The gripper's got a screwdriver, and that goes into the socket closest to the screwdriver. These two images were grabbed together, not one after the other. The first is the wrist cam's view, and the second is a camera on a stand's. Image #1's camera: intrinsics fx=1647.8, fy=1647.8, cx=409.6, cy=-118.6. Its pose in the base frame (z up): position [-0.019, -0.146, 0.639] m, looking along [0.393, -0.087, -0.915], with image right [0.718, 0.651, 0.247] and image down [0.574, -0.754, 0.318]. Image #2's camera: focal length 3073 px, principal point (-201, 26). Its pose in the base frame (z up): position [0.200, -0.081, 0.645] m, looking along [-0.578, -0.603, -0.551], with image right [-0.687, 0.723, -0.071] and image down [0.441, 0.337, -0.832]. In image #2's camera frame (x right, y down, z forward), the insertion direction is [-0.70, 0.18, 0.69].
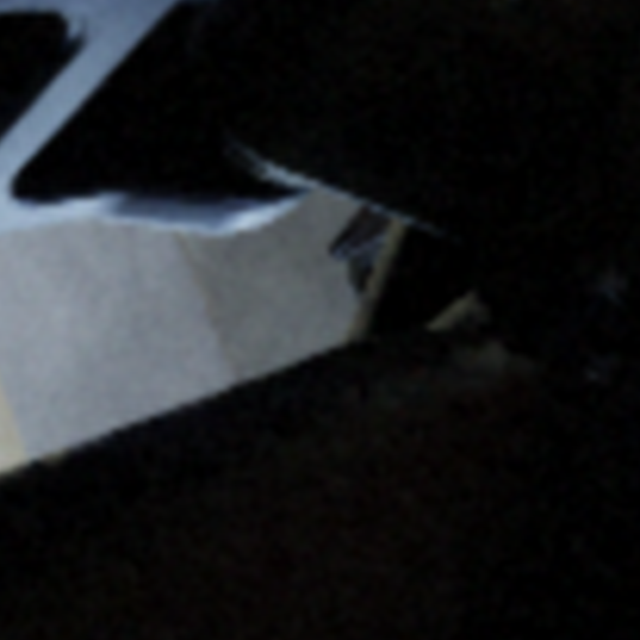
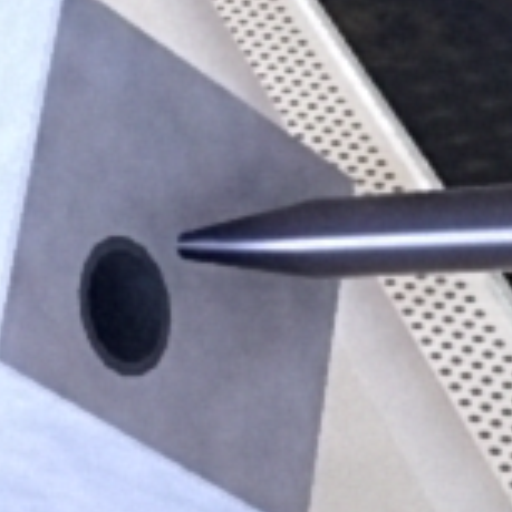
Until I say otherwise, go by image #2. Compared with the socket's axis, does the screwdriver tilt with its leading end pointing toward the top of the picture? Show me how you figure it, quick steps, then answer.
Leading end at (185, 246)
20 mm back along its center line: (416, 233)
If it were straight, that would be at (415, 208)
The difference has a component of 25.2 px toward the bottom of the picture
At about 14.61 px/mm, that's 25.2 / 14.61 = 1.7 mm
Its tail end leans asin(1.7 / 20) = 5° that way, so its leading end points toward the top of the picture
Answer: Yes
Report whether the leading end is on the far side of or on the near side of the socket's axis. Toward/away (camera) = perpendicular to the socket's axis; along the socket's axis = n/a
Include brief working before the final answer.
Image #2: leading end at (185, 246), socket at (125, 306)
Image #1: leading end at (338, 252), socket at (392, 282)
Let g be the gap along the axis, d the offset away from image #2's camera, and s the offset downward in image #2
s ≈ -3.6 mm
In image #2 it looks 5.0 mm out along the axis: 0.78 g + 0.63 d + 0.01 s = 5.0
In image #1 it looks -5.3 mm across the axis (down is positive): -0.98 d - 0.2 s = -5.3
Solving: g = 1.5 mm, d = 6.1 mm
Answer: Far side
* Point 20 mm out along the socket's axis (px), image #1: (517, 182)
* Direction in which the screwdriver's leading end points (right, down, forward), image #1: [-0.61, 0.61, 0.51]
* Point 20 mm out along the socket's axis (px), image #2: (355, 271)
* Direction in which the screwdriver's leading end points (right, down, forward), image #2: [-0.70, 0.09, 0.71]
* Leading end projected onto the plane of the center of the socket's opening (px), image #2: (170, 248)
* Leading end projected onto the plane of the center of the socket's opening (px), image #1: (330, 259)
